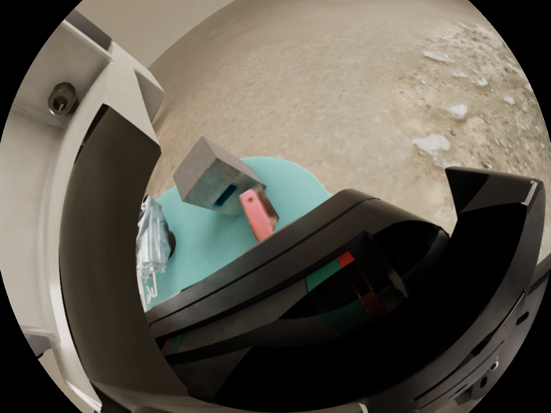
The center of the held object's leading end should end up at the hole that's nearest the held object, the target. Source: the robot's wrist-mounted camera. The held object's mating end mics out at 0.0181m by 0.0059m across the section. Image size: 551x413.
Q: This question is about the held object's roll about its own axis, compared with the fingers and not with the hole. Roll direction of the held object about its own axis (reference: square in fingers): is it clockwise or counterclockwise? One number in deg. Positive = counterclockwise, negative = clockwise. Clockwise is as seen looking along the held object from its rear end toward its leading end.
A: -15
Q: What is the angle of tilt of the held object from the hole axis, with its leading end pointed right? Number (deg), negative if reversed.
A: 8
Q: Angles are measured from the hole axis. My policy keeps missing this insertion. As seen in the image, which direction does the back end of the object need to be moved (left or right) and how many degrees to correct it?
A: Right, 8 degrees
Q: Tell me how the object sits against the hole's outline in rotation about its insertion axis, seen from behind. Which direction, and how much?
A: Clockwise, 23 degrees
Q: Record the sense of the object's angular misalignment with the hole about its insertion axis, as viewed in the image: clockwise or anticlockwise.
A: clockwise
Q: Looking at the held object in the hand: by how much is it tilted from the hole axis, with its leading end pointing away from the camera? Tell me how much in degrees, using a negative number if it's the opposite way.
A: 2
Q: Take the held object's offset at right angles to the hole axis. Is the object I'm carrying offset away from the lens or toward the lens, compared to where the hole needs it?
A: It's offset away from the lens.
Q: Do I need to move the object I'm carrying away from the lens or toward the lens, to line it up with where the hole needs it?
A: I need to move it toward the lens.
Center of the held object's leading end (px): (249, 190)
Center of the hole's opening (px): (225, 195)
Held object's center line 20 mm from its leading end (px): (260, 211)
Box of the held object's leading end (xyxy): [237, 183, 260, 197]
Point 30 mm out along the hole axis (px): (245, 227)
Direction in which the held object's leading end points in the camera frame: [-0.43, -0.74, 0.52]
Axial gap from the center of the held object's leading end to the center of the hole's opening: 4.0 mm
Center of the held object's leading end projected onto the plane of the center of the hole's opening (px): (246, 187)
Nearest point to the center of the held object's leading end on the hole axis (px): (227, 199)
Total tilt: 8°
